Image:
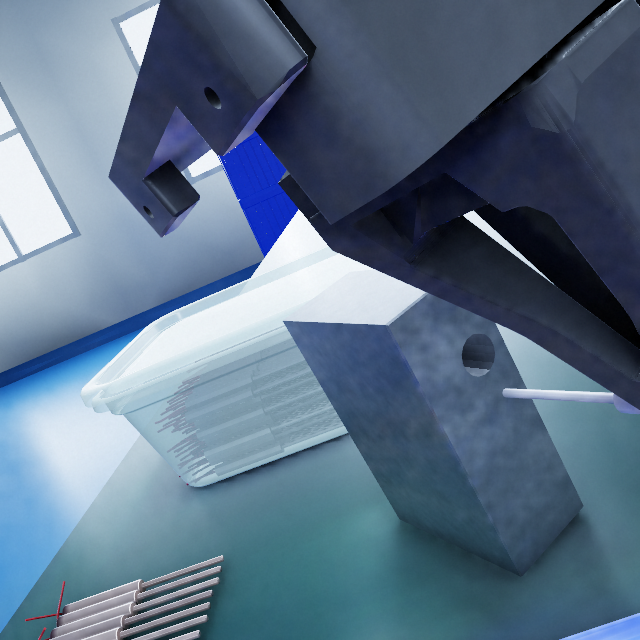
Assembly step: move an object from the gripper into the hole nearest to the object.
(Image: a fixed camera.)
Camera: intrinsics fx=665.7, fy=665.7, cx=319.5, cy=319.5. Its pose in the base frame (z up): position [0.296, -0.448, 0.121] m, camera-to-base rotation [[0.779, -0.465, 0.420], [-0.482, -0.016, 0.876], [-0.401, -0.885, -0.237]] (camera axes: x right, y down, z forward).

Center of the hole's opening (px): (478, 354)
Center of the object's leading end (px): (504, 392)
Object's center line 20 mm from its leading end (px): (563, 396)
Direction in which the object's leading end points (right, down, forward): [-0.43, 0.06, 0.90]
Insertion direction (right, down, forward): [-0.48, -0.02, 0.88]
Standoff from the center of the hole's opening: 8.5 mm
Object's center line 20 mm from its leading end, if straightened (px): (566, 402)
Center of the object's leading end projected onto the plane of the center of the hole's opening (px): (482, 389)
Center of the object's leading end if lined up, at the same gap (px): (501, 356)
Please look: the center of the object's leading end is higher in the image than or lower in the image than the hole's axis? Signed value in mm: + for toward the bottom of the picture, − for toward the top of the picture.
+9.2
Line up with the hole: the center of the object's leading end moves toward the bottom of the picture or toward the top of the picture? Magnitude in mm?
9.2 mm up
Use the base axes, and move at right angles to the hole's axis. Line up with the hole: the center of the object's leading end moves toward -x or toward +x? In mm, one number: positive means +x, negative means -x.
+3.2
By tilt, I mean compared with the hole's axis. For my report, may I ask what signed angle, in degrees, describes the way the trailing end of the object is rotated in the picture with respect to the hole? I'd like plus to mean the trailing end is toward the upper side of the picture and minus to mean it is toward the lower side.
+4°
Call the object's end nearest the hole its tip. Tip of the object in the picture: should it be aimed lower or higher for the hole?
higher
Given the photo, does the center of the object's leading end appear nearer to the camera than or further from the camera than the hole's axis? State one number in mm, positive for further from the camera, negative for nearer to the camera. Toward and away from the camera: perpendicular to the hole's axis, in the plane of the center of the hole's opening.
+2.6
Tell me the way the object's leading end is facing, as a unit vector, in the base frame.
[0.01, 1.00, -0.09]
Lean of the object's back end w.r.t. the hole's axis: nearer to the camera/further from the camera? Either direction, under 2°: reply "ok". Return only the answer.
Nearer
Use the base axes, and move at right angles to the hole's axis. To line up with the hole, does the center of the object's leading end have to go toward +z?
Yes
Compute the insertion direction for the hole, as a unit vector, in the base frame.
[0.00, 1.00, 0.00]
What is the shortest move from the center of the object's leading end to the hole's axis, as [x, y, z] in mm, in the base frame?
[3.2, 0.0, 9.0]
